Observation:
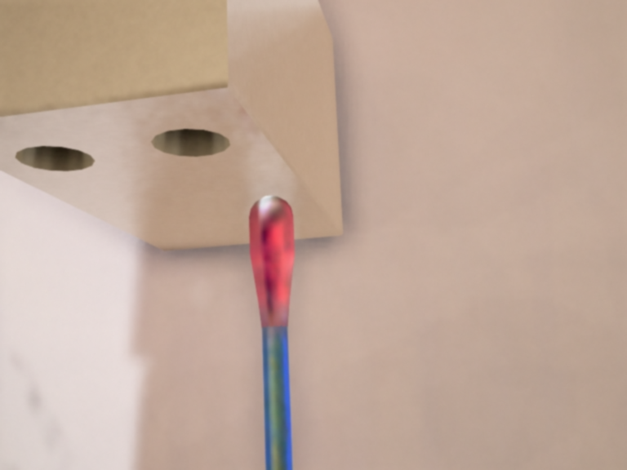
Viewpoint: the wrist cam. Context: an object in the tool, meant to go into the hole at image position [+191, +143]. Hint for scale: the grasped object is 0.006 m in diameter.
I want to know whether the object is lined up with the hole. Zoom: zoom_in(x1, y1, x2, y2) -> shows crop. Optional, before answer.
zoom_in(60, 20, 410, 370)
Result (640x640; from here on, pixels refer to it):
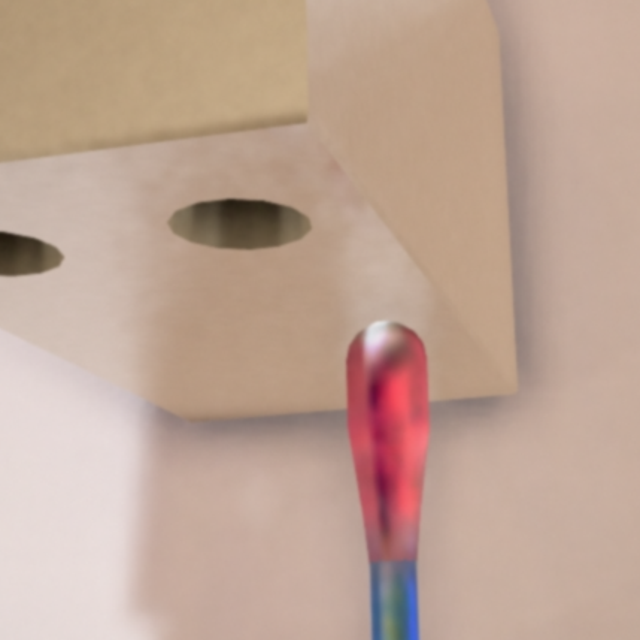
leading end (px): (385, 322)
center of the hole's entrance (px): (240, 225)
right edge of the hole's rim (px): (312, 225)
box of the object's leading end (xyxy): [352, 312, 419, 331]
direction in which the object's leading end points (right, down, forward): [-0.04, -0.98, 0.22]
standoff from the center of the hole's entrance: 4.7 mm
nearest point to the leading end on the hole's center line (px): (240, 291)
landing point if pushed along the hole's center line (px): (383, 261)
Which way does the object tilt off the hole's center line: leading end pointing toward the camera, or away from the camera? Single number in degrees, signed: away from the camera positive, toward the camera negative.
-1
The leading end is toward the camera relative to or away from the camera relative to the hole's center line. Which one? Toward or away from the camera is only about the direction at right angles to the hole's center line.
away
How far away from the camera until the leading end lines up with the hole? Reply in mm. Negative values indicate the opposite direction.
-7.7
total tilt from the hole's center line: 1 deg
